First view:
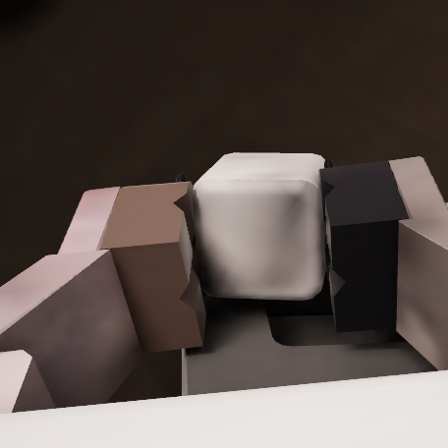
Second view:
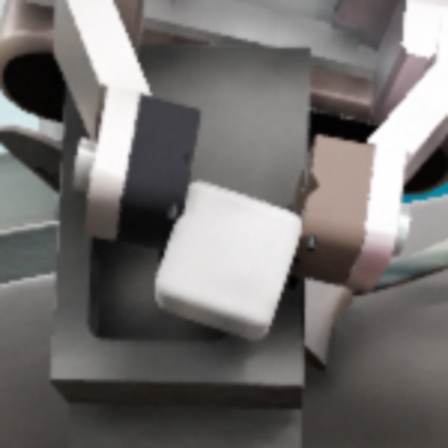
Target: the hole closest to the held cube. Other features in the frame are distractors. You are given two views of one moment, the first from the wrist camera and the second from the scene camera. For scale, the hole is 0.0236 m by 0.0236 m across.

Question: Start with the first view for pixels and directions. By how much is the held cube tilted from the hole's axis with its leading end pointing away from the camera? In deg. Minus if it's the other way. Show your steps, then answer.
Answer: Leading end at (268, 278)
10 mm back along its center line: (266, 218)
If it were straight, that would be at (272, 220)
The difference has a component of 2.6 px away from the camera
At about 2.71 px/mm, that's 2.6 / 2.71 = 1.0 mm
Its rear end leans asin(1.0 / 10) = 6° that way, so its leading end points toward the camera
So: -6

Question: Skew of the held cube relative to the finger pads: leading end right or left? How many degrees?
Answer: Left, 4°

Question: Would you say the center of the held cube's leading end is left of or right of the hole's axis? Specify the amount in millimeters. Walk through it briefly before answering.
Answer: Leading end at (268, 278), hole at (335, 301)
Gap along the axis ≈ 3.8 mm
Pushed straight in, it lands at (267, 298)
Its miss has a component of 68.6 px left
Scale that way ≈ 6.17 px/mm
Offset = 68.6 / 6.17 = 11.1 mm
So: Left, 11.1 mm

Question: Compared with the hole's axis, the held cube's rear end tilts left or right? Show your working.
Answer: Leading end at (268, 278)
10 mm back along its center line: (266, 218)
If it were straight, that would be at (272, 220)
The difference has a component of 6.7 px left
At about 6.54 px/mm, that's 6.7 / 6.54 = 1.0 mm
Its rear end leans asin(1.0 / 10) = 6° that way, so its leading end points right
So: Left

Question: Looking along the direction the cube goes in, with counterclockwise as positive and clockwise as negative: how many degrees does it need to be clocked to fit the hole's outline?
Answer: 17°

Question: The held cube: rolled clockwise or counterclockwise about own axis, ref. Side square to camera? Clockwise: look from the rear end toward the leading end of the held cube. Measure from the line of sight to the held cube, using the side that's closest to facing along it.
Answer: Clockwise

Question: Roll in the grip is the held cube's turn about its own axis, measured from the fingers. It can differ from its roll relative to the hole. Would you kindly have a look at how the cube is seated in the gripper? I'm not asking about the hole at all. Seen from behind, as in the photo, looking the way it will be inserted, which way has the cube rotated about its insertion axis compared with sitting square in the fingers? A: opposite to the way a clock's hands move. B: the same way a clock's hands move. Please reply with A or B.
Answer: B

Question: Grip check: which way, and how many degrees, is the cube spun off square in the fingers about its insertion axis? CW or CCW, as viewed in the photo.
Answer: CW 9°

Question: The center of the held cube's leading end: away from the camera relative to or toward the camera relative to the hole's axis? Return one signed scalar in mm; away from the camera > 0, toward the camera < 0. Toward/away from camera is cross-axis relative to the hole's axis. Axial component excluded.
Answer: -1.3

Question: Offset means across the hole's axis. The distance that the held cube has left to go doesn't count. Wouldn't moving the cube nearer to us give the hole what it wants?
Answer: No
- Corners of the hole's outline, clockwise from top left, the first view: (255, 267), (383, 265), (430, 340), (274, 346)
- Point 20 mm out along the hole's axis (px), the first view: (350, 186)
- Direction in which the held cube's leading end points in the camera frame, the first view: [0.02, 0.94, 0.34]
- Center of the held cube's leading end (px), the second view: (226, 274)
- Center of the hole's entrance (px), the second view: (160, 271)
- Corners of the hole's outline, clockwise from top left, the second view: (93, 202), (233, 205), (229, 342), (86, 338)
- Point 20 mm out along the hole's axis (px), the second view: (148, 232)
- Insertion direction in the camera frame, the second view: [-0.01, 0.16, 0.99]
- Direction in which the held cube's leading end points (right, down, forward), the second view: [-0.09, 0.04, 1.00]
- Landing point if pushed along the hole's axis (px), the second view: (227, 281)
